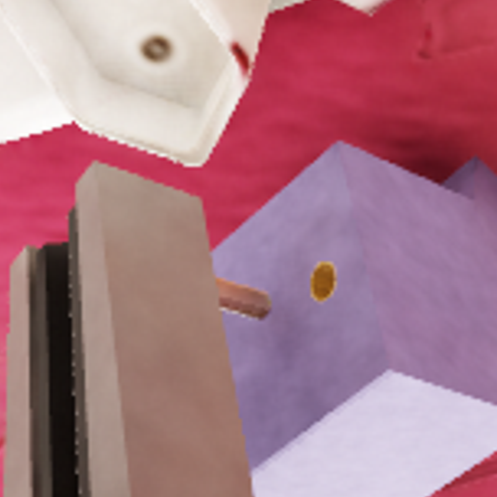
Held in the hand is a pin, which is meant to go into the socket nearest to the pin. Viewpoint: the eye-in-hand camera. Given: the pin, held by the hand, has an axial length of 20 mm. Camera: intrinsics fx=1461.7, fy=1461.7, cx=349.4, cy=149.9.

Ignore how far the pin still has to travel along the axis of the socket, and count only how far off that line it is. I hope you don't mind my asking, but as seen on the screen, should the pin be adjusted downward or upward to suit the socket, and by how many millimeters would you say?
Upward, 5 mm
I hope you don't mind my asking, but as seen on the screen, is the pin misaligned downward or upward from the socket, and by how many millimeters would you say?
Downward, 5 mm
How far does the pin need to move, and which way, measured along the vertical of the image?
5 mm toward the top
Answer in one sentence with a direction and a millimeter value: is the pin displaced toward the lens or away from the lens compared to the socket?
It is displaced 6 mm away from the lens.
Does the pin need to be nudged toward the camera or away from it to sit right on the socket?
Toward it
